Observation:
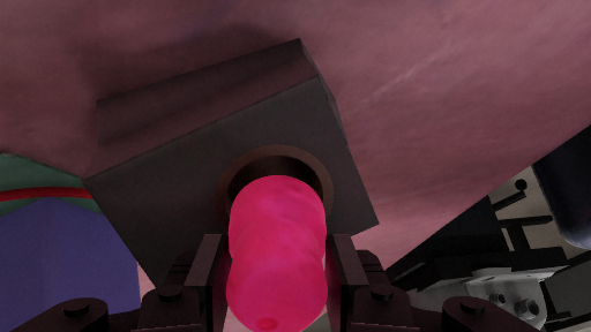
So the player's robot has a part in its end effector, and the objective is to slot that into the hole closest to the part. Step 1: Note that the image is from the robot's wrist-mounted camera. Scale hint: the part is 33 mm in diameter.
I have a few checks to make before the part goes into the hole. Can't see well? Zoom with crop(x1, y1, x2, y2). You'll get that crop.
crop(120, 52, 400, 332)
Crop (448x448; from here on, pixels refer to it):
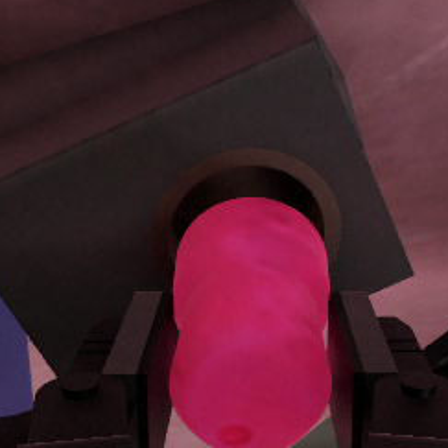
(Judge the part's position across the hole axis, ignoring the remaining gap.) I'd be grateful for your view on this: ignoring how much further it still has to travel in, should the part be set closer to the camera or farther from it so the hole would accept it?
closer
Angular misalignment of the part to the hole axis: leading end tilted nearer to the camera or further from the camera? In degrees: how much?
Further, 1 degree
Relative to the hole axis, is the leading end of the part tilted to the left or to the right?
Right
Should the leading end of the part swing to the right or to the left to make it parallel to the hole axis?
Left
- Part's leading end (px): (251, 260)
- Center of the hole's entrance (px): (247, 236)
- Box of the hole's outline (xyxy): [169, 165, 324, 303]
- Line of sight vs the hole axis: 29 degrees
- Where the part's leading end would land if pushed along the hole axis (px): (248, 243)
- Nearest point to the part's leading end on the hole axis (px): (251, 253)
